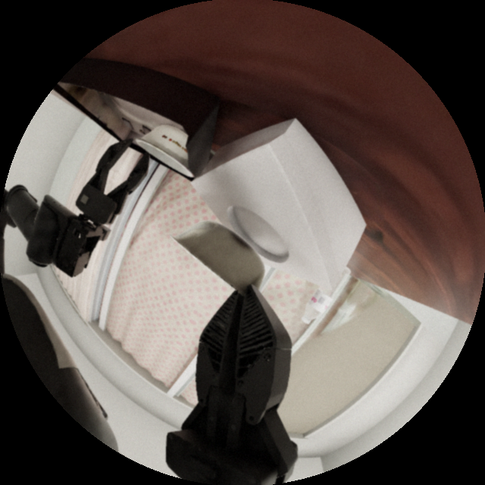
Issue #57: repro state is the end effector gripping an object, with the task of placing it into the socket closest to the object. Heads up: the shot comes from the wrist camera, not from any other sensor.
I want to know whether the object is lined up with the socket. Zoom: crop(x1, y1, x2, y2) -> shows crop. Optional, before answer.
crop(190, 120, 350, 280)
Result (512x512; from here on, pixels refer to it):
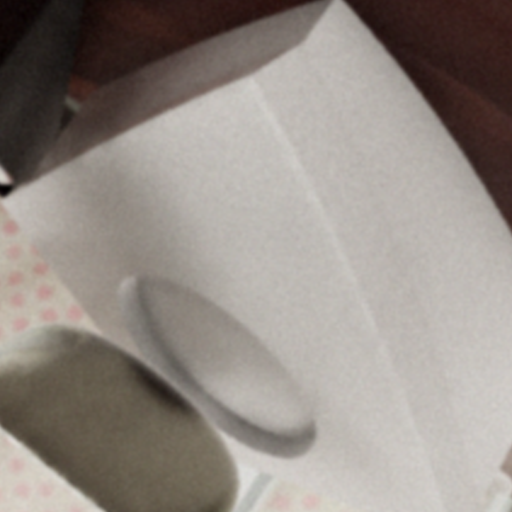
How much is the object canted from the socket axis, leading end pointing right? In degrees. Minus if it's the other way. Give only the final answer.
-3.9
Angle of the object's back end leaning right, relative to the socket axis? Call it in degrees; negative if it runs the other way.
3.9
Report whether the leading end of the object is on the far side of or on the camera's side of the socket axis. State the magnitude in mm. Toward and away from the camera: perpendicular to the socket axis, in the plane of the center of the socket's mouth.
Can't tell exactly from this view: probably between 11.0 mm to the camera's side and 1.0 mm to the camera's side. I'd look again from closer, or from another side.
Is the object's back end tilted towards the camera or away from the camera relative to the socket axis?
away
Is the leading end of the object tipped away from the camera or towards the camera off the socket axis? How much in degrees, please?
2.0° towards
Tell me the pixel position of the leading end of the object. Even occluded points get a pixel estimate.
(151,391)
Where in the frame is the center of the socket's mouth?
(210,374)
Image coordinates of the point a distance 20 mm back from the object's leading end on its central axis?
(112,439)
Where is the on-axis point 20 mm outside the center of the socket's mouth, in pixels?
(173,415)
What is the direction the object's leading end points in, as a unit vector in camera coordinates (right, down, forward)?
[0.61, -0.75, 0.26]
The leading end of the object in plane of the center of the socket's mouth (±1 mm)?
no
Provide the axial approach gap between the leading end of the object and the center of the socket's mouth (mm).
21.1
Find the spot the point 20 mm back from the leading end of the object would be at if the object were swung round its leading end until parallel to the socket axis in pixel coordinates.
(109,436)
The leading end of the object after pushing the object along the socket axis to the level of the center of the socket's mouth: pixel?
(192,347)
